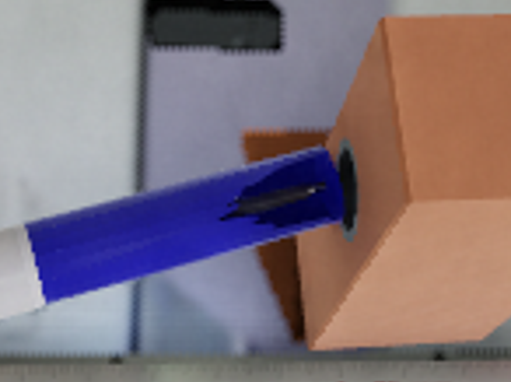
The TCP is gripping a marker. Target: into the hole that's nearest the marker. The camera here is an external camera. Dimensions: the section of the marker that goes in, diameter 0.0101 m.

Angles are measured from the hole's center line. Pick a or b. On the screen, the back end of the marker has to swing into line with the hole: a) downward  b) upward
b

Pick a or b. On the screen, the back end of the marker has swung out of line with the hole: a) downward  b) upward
a

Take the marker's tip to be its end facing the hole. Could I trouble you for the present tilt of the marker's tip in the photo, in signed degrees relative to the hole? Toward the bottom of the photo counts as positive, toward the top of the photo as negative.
-13°

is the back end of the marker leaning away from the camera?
no

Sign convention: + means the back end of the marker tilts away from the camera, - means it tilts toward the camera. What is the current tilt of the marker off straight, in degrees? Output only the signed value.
-6

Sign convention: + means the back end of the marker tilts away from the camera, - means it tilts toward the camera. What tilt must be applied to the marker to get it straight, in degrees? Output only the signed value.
+6

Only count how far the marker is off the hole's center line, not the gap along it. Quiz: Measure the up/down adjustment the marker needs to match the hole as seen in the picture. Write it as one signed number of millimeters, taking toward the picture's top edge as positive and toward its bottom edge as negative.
-1 mm

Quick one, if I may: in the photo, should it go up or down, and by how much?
Down, 1 mm

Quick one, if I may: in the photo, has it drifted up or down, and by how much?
Up, 1 mm
